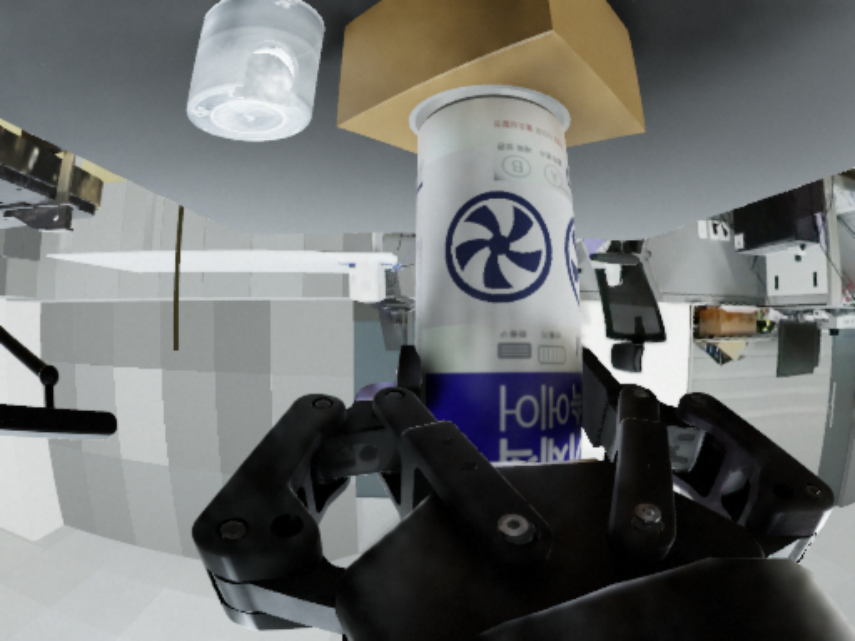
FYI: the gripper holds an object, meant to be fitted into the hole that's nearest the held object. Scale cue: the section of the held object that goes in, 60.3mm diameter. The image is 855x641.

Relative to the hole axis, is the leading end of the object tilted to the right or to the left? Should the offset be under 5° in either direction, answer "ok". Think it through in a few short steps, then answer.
Leading end at x=490, y=134
50 mm back along its center line: x=496, y=247
If it were straight, that would be at x=493, y=251
The difference has a component of 2.7 px to the right
At about 2.58 px/mm, that's 2.7 / 2.58 = 1.0 mm
Its tail end leans asin(1.0 / 50) = 1° that way, so its leading end points to the left
Answer: ok

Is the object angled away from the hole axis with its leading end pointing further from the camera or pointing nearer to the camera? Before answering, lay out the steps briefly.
If it were straight, the object would be seen about 66° from end-on
It's seen about 58° from end-on
Its tail end leans 66 - 58 = 8° nearer to the camera, so its leading end points further from the camera
Answer: Further

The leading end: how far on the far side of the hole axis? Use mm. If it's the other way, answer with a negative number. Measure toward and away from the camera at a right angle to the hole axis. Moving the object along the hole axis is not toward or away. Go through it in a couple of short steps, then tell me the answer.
Leading end at x=490, y=134, hole at x=489, y=123
Gap along the axis ≈ 5.6 mm
Pushed straight in, it lands at x=490, y=122
Its miss has a component of 1.1 px nearer to the camera
Scale that way ≈ 0.98 px/mm
Offset = 1.1 / 0.98 = 1.1 mm
Answer: -1.1

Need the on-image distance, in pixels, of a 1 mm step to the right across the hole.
2.4

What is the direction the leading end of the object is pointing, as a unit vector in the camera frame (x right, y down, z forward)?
[0.01, -0.99, 0.15]

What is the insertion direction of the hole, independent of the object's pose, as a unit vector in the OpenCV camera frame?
[0.01, -1.00, 0.00]

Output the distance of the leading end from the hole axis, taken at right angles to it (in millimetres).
1.1 mm
